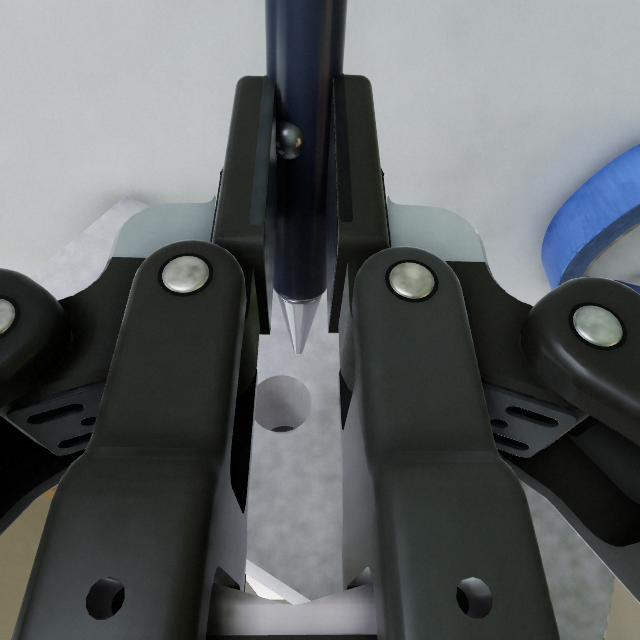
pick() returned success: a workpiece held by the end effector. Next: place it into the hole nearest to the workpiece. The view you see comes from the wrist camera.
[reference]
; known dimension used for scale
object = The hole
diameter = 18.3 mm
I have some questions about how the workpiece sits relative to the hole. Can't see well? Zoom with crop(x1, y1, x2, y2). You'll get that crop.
crop(130, 170, 500, 540)
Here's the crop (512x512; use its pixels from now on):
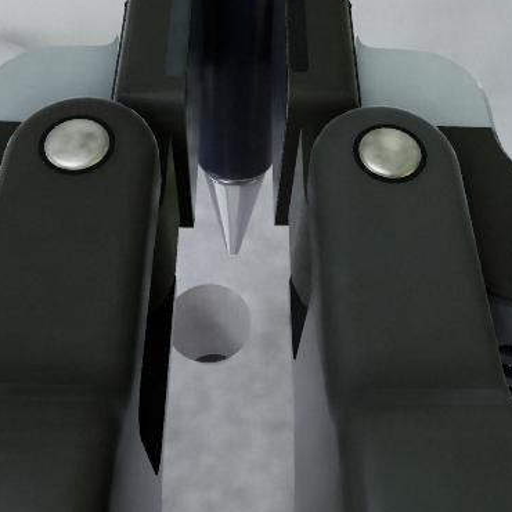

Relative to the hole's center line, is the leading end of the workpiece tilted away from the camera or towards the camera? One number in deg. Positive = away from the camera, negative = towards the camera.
-16

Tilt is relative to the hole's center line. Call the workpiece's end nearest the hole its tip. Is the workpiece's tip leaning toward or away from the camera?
It's leaning toward the camera.

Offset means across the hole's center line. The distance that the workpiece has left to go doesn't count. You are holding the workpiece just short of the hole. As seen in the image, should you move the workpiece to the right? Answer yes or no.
No

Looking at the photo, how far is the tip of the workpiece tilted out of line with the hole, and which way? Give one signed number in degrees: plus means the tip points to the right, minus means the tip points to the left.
-2°

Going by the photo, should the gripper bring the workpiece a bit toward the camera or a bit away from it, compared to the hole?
A bit away from the camera, 1.0 mm.

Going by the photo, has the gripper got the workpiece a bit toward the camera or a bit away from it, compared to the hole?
A bit toward the camera, 1.0 mm.
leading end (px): (232, 252)
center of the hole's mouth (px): (208, 322)
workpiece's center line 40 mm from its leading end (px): (237, 41)
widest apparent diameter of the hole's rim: 86 px
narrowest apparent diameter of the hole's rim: 78 px
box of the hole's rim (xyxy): [165, 284, 251, 362]
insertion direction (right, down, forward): [-0.04, 0.57, 0.82]
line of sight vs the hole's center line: 25°
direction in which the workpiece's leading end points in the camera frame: [-0.04, 0.77, 0.63]
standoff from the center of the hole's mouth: 29.9 mm
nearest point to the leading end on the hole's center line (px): (203, 249)
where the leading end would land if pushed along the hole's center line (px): (233, 325)
